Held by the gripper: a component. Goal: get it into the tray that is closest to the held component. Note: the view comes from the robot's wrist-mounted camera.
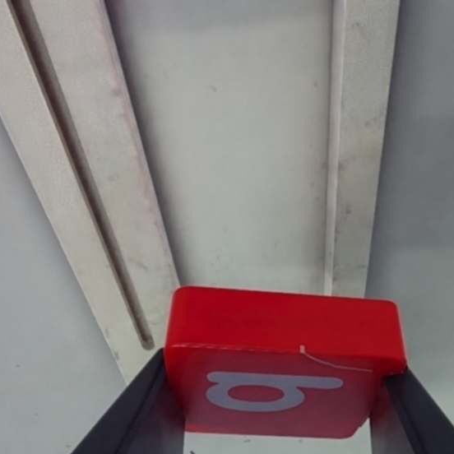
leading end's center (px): (275, 349)
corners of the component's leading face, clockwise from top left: (170, 282), (403, 299), (346, 393), (182, 385)
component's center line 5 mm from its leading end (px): (275, 377)
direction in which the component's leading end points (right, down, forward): [0.00, -0.84, 0.55]
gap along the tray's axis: 28 mm
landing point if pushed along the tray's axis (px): (245, 245)
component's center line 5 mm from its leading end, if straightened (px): (283, 373)

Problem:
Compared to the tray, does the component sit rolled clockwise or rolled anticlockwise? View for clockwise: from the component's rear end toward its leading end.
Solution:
clockwise

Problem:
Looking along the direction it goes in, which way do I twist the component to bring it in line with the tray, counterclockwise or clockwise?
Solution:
Twist it 9° counterclockwise.

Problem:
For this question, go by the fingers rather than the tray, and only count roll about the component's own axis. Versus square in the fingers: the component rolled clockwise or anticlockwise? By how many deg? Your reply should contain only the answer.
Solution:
clockwise, 9°

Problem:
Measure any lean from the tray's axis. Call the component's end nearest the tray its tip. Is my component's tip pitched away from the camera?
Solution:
No.
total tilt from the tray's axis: 17°
